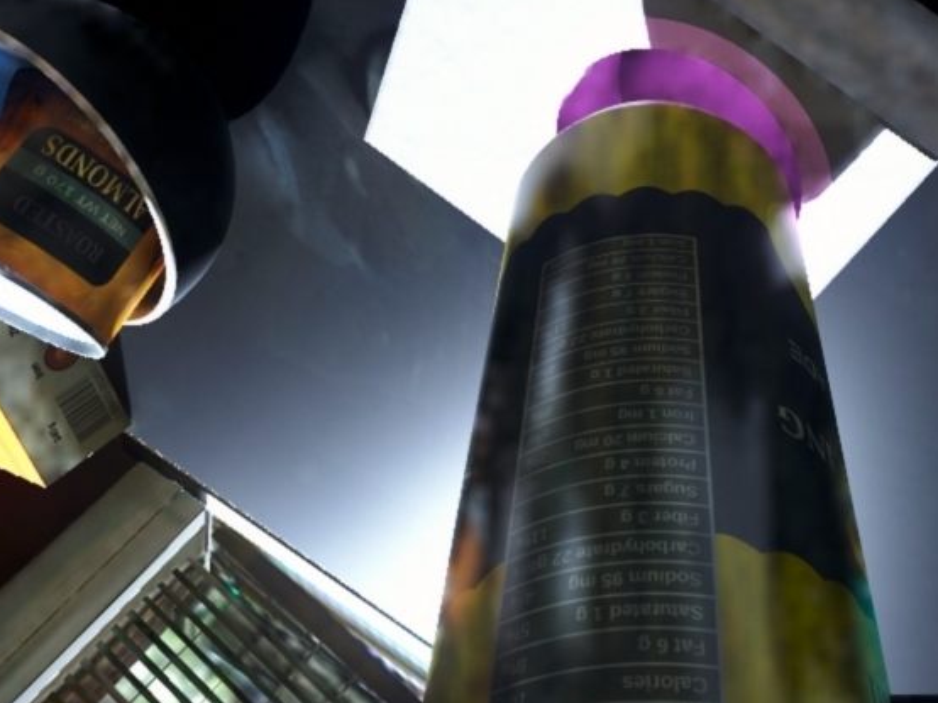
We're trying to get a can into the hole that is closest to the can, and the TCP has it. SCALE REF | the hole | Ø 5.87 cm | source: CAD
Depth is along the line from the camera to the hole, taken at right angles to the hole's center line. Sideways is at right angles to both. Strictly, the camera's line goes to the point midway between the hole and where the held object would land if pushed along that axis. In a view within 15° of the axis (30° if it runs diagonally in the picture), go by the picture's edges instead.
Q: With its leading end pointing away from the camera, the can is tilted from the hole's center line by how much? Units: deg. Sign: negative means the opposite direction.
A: +15
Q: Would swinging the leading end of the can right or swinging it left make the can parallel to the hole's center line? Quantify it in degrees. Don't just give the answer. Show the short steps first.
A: Leading end at (652, 202)
50 mm back along its center line: (654, 367)
If it were straight, that would be at (530, 352)
The difference has a component of 103.6 px right
At about 5.73 px/mm, that's 103.6 / 5.73 = 18.1 mm
Its back end leans asin(18.1 / 50) = 21° that way, so its leading end points left
So: right, 21°
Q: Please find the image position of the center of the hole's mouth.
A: (672, 171)
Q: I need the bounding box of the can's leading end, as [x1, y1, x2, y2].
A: [532, 96, 771, 294]
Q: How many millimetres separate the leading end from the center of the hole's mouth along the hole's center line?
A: 12.1 mm
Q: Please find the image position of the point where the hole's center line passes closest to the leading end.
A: (649, 201)
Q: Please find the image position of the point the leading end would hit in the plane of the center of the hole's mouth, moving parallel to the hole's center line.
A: (675, 172)
